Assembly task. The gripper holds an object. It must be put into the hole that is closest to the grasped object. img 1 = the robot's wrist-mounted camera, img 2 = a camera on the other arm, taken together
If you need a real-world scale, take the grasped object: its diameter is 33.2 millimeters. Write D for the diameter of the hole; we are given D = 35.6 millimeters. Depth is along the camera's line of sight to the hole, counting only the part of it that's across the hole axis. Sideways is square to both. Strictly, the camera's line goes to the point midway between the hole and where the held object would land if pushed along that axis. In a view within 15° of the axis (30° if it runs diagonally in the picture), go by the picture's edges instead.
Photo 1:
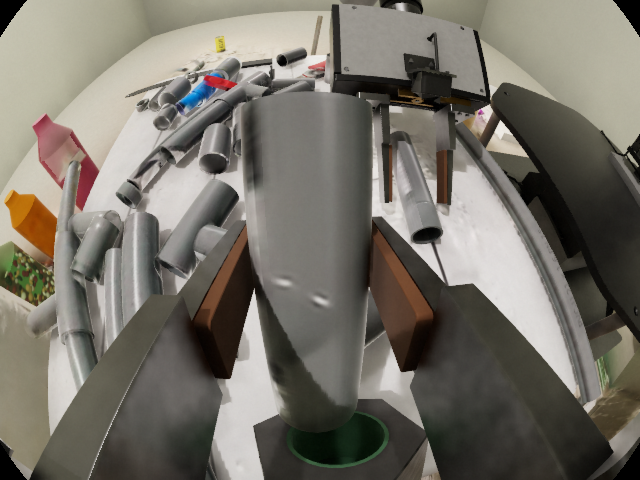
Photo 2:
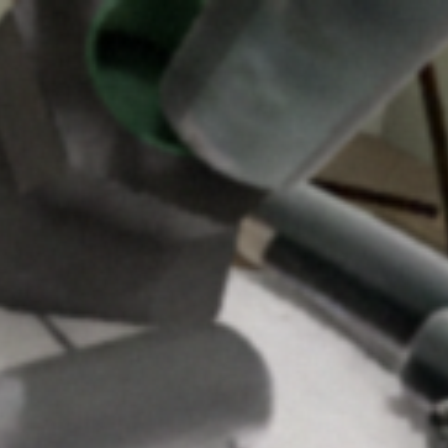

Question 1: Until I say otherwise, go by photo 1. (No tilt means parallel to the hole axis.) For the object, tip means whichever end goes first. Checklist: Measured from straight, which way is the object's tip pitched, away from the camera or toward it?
The tip is pitched 23.1° away from the camera.
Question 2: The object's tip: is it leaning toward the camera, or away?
away
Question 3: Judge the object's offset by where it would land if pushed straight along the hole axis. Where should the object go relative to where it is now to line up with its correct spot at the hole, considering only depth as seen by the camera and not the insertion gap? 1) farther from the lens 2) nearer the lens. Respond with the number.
2
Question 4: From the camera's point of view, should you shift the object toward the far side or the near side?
The near side
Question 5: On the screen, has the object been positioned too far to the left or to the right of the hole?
It has been positioned too far to the left.
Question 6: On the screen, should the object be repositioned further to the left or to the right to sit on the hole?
It should be repositioned further to the right.
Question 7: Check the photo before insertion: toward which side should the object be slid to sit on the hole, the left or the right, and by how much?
The right, 7.7 mm
